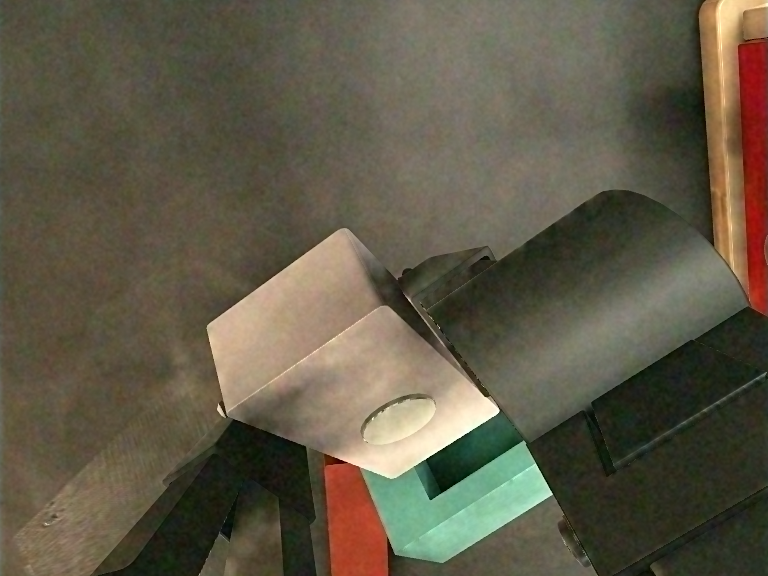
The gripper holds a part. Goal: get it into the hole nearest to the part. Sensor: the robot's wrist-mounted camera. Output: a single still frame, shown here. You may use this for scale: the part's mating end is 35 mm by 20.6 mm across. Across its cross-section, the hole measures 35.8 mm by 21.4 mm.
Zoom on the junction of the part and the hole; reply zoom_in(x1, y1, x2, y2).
zoom_in(260, 216, 620, 576)
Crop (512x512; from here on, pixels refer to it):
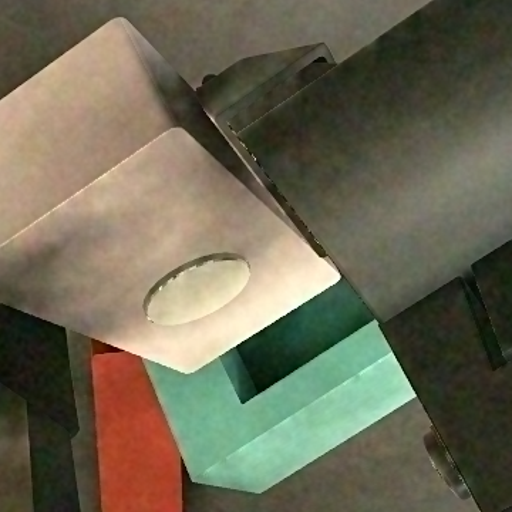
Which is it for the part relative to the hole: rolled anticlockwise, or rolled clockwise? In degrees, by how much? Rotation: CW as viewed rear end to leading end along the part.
clockwise, 1°
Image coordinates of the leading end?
(241, 281)
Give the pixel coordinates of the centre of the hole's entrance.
(287, 315)
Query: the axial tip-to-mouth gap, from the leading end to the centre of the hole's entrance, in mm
22 mm
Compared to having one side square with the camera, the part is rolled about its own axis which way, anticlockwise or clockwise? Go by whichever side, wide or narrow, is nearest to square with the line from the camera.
clockwise
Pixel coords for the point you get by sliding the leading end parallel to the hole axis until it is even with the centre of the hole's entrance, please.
(280, 309)
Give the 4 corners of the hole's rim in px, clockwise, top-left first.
(200, 318), (331, 230), (385, 312), (241, 405)
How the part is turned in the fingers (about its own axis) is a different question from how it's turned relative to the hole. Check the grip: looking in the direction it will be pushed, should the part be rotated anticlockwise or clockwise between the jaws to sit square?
It should be rotated anticlockwise between the jaws.
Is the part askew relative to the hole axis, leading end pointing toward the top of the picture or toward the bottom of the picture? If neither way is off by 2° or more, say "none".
none
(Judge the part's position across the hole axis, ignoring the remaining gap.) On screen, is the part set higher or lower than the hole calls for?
higher
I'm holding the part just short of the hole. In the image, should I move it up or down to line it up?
down
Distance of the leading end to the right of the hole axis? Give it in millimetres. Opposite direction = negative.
-2
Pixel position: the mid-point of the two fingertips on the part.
(129, 186)
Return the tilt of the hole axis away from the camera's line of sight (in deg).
23°
